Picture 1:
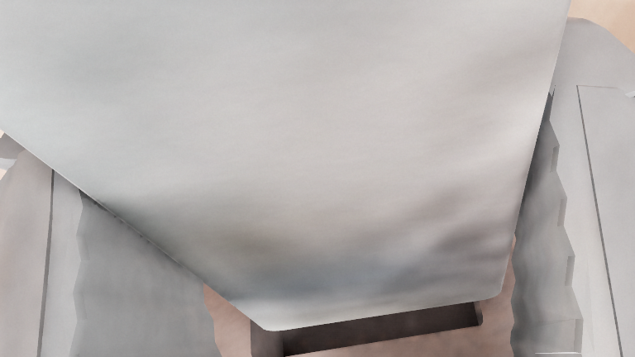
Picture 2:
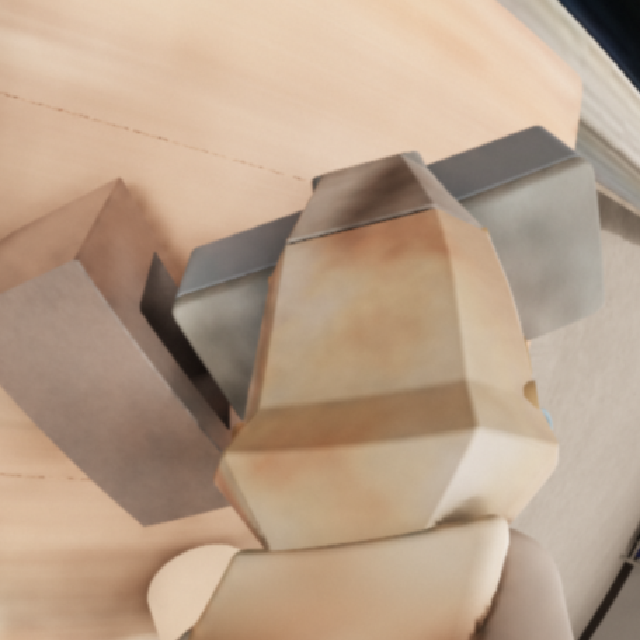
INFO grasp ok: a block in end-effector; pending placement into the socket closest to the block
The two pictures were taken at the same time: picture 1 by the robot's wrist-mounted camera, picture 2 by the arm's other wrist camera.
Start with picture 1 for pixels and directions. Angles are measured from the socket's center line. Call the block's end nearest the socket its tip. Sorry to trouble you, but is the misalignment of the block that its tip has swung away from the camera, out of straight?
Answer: Yes
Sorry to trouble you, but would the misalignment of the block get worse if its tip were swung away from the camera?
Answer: Yes
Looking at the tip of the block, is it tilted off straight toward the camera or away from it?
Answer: Away
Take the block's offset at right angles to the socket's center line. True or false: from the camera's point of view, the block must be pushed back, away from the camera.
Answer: False
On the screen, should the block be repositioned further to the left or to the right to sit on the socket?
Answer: It should be repositioned further to the left.
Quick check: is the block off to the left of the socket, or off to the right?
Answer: It's off to the right.
